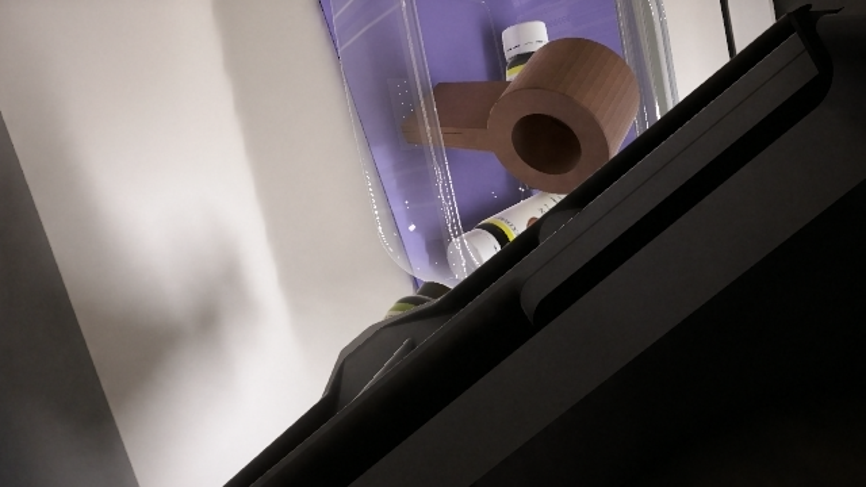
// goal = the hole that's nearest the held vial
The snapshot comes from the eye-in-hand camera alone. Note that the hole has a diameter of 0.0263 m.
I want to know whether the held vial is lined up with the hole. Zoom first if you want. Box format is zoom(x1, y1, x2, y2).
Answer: zoom(320, 10, 670, 360)
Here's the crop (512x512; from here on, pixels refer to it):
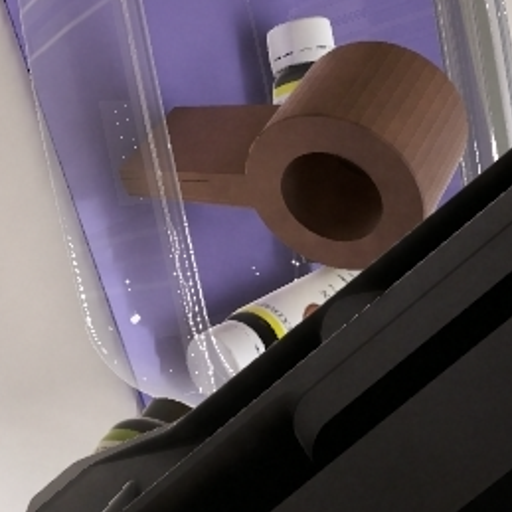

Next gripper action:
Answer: Swing the held vial's back end 2° toward the camera, pivoting on its leading end. Shift the held vial 2.2 mm away from the camera. Then slide it straight in.

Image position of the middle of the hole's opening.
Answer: (330, 198)

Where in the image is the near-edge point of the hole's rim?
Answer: (353, 162)

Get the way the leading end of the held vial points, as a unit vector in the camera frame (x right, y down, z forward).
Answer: [0.48, -0.72, 0.50]

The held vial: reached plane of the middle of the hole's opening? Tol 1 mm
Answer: No

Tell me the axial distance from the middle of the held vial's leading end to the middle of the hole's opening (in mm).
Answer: 74.8

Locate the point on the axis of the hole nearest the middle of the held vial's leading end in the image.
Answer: (182, 430)

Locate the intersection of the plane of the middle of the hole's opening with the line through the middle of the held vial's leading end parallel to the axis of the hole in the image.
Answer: (333, 192)
